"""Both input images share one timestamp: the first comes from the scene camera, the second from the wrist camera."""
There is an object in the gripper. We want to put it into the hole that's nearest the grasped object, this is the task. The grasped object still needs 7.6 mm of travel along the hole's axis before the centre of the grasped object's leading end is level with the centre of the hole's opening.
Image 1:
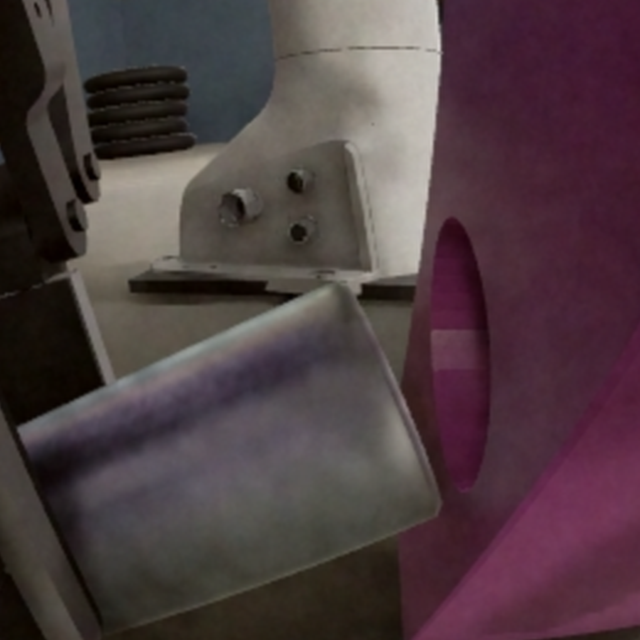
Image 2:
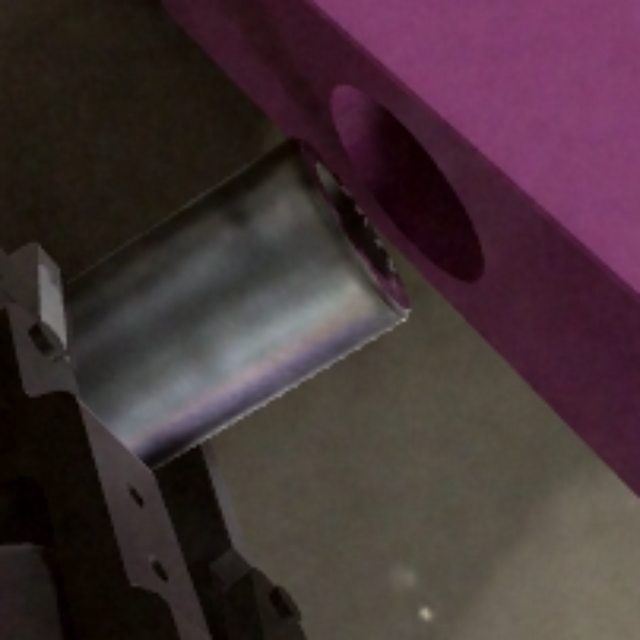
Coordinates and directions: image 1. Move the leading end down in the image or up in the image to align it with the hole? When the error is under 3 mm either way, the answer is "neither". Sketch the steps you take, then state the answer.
Leading end at [395, 394], hole at [455, 354]
Gap along the axis ≈ 7.6 mm
Pushed straight in, it lands at [457, 391]
Its miss has a component of 36.5 px down in the image
Scale that way ≈ 8.41 px/mm
Offset = 36.5 / 8.41 = 4.3 mm
Final answer: Up
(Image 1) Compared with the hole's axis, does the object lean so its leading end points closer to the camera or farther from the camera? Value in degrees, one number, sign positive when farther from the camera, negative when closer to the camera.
-3
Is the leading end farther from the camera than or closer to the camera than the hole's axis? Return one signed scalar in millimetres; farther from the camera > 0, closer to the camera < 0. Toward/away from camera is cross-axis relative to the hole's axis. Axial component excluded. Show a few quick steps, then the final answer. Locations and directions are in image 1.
Image 1: leading end at [395, 394], hole at [455, 354]
Image 2: leading end at [355, 223], hole at [404, 185]
Let g be the gap along the axis, d the offset away from image 1's camera, and s the offset downward in image 1
s ≈ 4.3 mm
In image 1 it looks 7.3 mm out along the axis: 0.98 g + 0.21 d - 0.01 s = 7.3
In image 2 it looks 0.3 mm across the axis (down is positive): -1.0 d - 0.03 s = 0.3
Solving: g = 7.6 mm, d = -0.4 mm
Final answer: -0.4
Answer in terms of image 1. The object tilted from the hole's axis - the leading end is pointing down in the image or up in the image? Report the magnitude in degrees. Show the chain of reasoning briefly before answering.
Leading end at [395, 394]
30 mm back along its center line: [170, 488]
If it were straight, that would be at [146, 404]
The difference has a component of 86.0 px down in the image
At about 8.04 px/mm, that's 86.0 / 8.04 = 10.7 mm
Its back end leans asin(10.7 / 30) = 21° that way, so its leading end points up in the image
Final answer: Up, 21°
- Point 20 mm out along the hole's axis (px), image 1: [289, 362]
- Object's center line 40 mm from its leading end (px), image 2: [125, 366]
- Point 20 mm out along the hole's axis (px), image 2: [287, 269]
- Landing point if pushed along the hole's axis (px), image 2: [398, 192]
